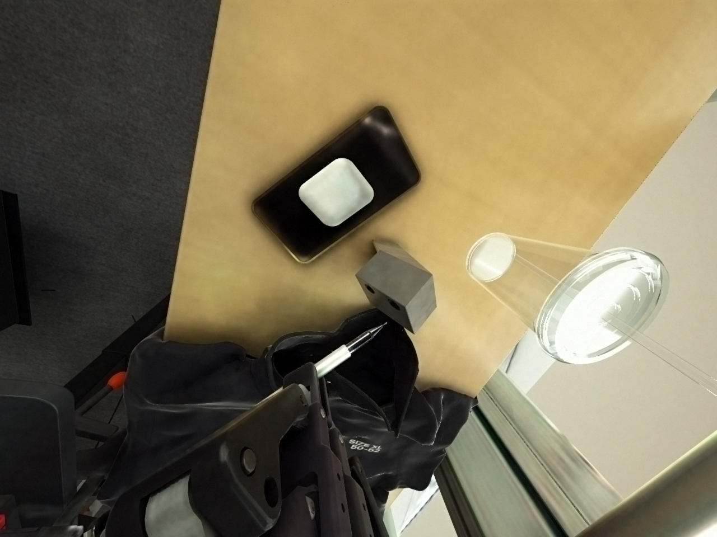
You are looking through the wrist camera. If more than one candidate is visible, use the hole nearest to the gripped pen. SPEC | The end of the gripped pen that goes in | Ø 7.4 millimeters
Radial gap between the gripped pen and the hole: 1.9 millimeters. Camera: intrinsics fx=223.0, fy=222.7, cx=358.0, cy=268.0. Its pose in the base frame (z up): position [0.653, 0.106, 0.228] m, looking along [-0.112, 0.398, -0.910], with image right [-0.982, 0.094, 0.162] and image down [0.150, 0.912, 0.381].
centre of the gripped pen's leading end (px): (386, 322)
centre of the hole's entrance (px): (393, 304)
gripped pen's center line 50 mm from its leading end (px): (328, 363)
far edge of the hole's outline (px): (392, 306)
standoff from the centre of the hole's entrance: 15.6 mm
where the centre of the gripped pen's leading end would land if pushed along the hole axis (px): (399, 307)
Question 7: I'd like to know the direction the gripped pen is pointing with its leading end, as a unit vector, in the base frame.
[-0.92, -0.29, -0.27]
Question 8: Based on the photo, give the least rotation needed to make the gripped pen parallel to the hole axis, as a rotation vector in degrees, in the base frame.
[0, -9, 10]
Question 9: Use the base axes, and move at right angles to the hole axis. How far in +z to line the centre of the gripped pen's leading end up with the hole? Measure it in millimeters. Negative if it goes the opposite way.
-6.4
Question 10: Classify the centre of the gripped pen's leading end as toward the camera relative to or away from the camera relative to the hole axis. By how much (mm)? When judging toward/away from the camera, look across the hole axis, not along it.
Hard to tell from this view: probably between 9.0 mm toward and 4.0 mm away. I'd look again from closer, or from another side.
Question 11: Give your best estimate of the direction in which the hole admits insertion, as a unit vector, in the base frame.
[-0.80, -0.44, -0.41]
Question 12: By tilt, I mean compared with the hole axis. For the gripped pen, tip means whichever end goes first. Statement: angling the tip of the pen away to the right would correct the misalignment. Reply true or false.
false
